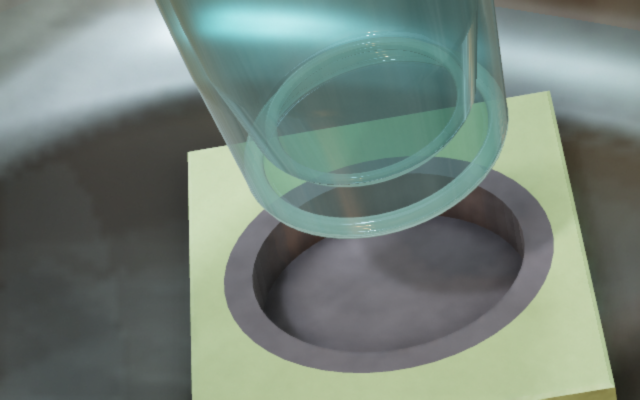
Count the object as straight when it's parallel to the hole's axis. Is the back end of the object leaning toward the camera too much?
Yes

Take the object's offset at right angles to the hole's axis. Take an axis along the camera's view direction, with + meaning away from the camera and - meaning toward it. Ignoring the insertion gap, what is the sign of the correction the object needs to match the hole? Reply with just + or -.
+

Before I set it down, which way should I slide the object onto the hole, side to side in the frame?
Left

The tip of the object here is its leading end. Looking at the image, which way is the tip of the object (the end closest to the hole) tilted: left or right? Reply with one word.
right
